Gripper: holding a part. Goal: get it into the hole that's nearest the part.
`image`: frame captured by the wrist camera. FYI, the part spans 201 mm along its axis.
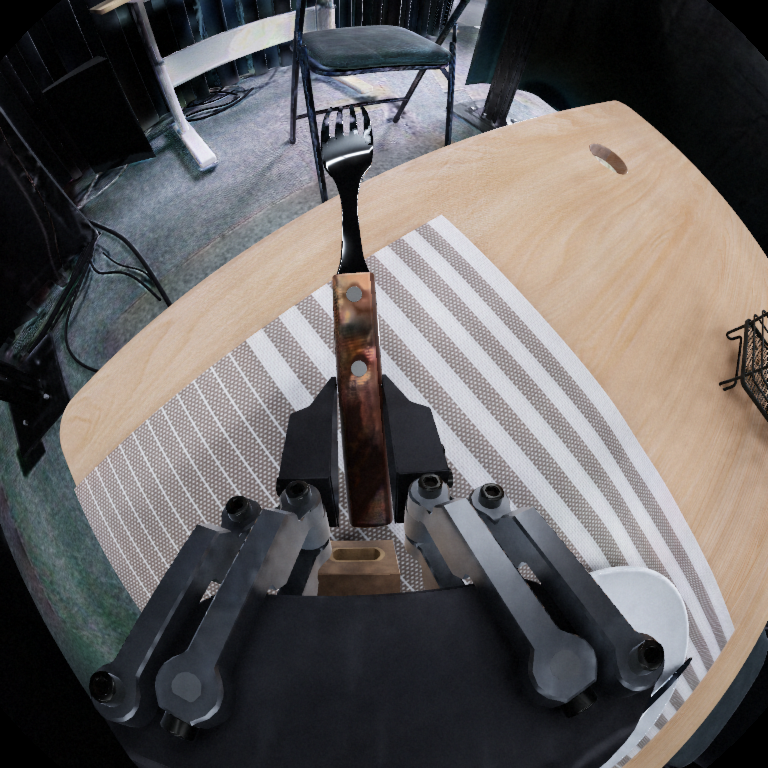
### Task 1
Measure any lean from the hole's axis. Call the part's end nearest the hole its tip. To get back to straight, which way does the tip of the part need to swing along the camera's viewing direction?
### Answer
Toward the camera
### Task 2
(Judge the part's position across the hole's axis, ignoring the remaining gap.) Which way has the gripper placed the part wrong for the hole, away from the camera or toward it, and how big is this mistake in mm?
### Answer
Away from the camera, 8 mm.
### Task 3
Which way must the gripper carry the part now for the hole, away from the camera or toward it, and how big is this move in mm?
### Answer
Toward the camera, 8 mm.
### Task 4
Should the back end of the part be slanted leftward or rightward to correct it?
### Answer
It should be slanted rightward.
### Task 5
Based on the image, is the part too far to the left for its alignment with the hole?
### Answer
No
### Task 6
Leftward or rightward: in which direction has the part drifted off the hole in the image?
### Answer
Rightward
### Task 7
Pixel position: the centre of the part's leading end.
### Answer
(371, 525)
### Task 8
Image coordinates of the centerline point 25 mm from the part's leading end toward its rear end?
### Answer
(366, 468)
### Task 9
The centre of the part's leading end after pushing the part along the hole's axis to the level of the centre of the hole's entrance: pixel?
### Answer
(371, 545)
